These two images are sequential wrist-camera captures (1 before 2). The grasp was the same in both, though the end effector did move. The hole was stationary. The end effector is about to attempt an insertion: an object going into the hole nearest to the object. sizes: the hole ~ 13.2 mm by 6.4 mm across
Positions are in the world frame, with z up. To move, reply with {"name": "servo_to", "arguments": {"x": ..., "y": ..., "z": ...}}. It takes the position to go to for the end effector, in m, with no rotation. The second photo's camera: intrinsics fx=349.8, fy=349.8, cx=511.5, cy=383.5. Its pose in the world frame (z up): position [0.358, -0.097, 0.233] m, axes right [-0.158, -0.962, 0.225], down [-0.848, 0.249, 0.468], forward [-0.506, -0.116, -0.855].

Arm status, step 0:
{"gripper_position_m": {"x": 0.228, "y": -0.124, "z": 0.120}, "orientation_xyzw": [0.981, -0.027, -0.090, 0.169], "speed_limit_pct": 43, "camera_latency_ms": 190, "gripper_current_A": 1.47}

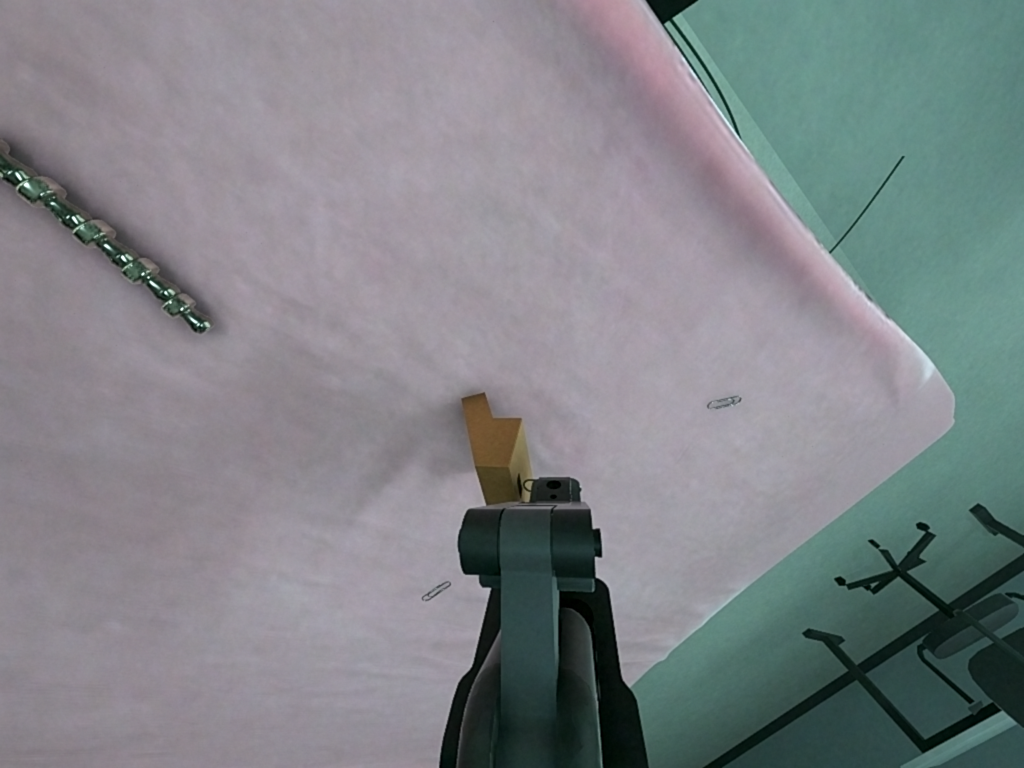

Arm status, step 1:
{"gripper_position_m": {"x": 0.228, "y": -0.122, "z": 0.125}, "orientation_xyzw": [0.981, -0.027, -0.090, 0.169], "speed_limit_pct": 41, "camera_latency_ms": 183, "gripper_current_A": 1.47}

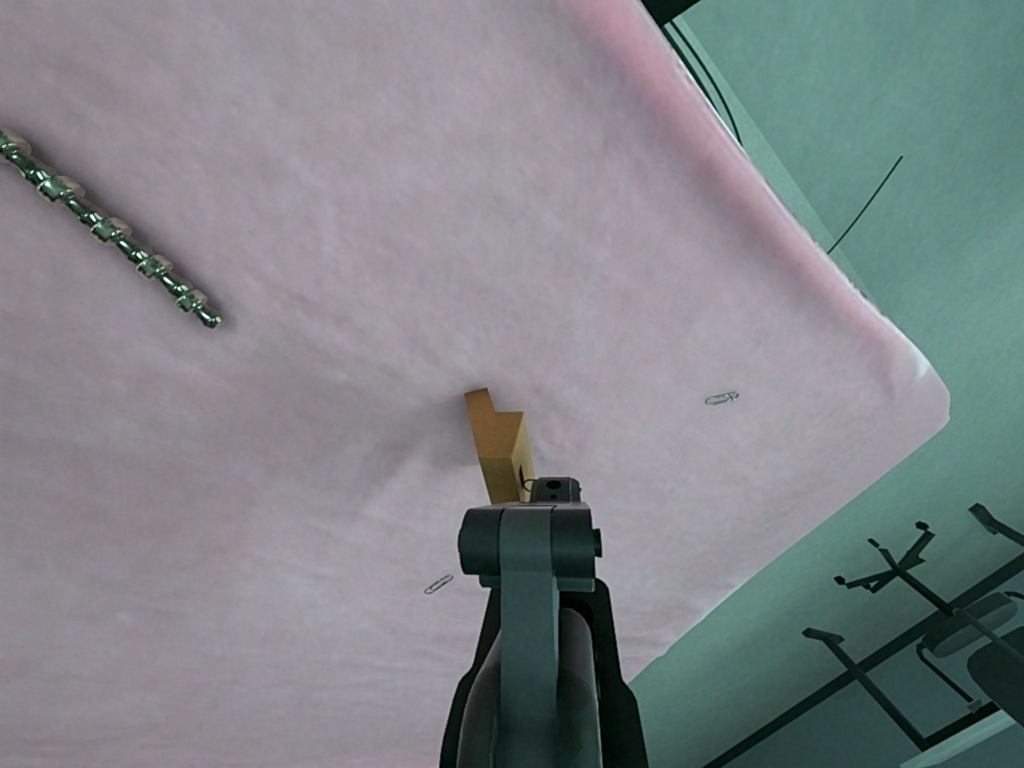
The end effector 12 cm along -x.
{"name": "servo_to", "arguments": {"x": 0.108, "y": -0.122, "z": 0.125}}
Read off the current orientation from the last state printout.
[0.981, -0.027, -0.090, 0.169]
